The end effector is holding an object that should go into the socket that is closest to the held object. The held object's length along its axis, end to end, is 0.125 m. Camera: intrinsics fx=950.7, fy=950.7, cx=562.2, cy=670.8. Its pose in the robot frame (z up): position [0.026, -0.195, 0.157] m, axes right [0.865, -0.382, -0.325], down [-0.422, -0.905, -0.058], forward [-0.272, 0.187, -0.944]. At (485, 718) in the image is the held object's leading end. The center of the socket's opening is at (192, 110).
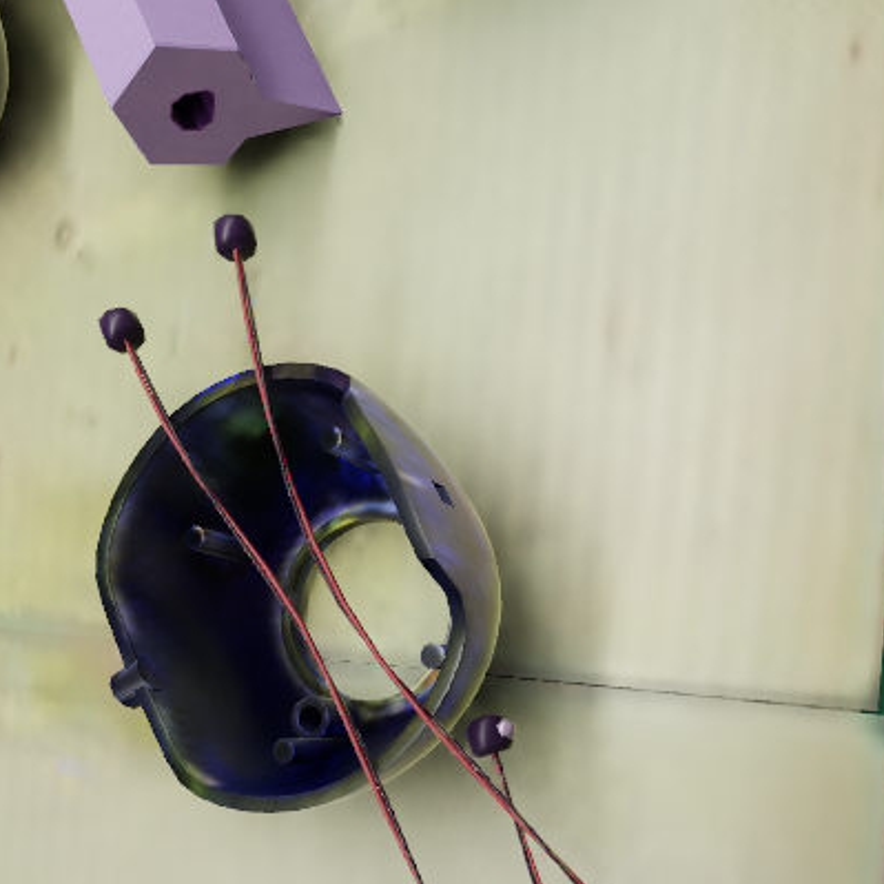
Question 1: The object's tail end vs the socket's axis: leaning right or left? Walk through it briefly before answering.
Leading end at (485, 718)
20 mm back along its center line: (529, 851)
If it were straight, that would be at (542, 845)
The difference has a component of 13.9 px left
At about 7.16 px/mm, that's 13.9 / 7.16 = 1.9 mm
Its tail end leans asin(1.9 / 20) = 5° that way, so its leading end points right
So: Left
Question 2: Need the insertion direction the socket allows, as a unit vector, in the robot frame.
[-0.05, 1.00, 0.00]
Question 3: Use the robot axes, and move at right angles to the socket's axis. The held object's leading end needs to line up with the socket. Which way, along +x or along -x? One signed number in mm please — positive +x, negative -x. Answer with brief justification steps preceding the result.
Move right ≈ -2.6 mm, along [0.93, 0.04, -0.37]
Move farther from the camera ≈ 4.5 mm, along [-0.37, -0.02, -0.93]
x: -2.6 × 0.93 + 4.5 × -0.37 = -4.1 mm
So: -4.1
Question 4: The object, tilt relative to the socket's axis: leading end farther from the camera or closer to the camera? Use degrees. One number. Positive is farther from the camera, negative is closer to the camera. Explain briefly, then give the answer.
If it were straight, the object would be seen about 79° from end-on
It's seen about 79° from end-on
Its tail end leans 79 - 79 = 0°
So: 0
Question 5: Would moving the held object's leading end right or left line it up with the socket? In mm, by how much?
Left, 2.6 mm
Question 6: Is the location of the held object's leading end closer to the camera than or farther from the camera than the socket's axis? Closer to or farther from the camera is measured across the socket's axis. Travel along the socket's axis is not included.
Closer
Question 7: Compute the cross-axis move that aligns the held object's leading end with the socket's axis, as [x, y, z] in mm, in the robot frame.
[-4.1, -0.2, -3.2]
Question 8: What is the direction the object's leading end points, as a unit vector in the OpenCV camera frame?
[-0.33, -0.92, 0.20]
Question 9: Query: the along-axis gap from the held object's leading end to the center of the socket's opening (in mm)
120.5 mm
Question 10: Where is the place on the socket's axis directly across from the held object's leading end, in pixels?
(471, 730)
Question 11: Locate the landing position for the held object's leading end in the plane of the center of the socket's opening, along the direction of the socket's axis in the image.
(197, 83)
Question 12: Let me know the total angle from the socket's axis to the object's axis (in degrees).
6 deg
